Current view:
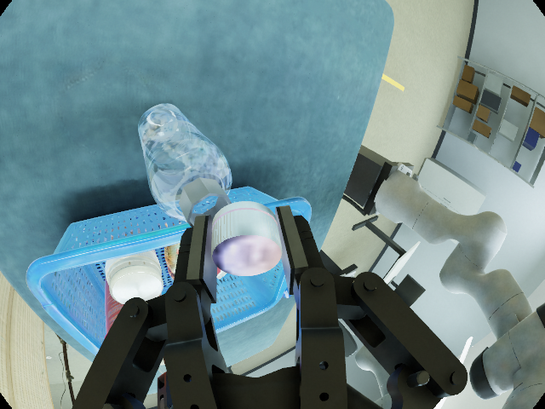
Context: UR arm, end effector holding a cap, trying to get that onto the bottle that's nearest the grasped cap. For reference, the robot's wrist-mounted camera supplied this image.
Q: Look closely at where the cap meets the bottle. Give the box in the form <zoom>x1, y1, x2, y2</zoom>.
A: <zoom>190, 150, 330, 290</zoom>
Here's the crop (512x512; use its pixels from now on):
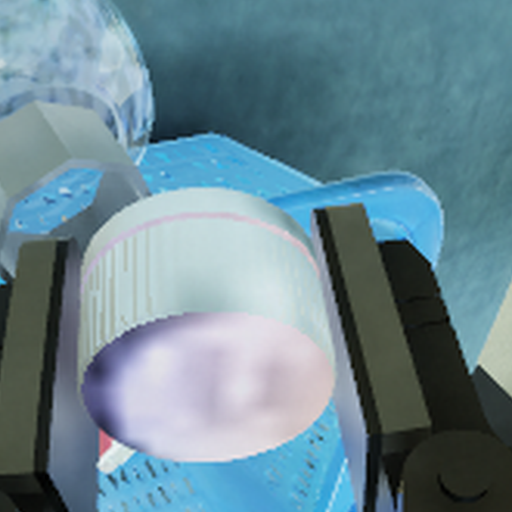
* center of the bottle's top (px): (77, 236)
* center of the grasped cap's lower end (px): (200, 278)
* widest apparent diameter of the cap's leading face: 236 px
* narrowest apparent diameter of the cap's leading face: 167 px
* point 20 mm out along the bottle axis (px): (133, 326)
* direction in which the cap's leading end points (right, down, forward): [-0.13, -0.65, 0.75]
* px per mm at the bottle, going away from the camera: 5.1
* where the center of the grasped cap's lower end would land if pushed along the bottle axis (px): (150, 212)

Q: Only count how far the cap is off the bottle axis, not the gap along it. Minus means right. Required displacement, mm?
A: 10.9 mm

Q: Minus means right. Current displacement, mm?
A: -10.9 mm

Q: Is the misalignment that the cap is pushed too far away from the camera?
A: Yes

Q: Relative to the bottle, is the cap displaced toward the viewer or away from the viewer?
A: Away from the viewer

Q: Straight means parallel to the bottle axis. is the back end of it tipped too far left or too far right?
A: left

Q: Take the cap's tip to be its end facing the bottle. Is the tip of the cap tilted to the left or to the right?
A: The tip is tilted to the right.
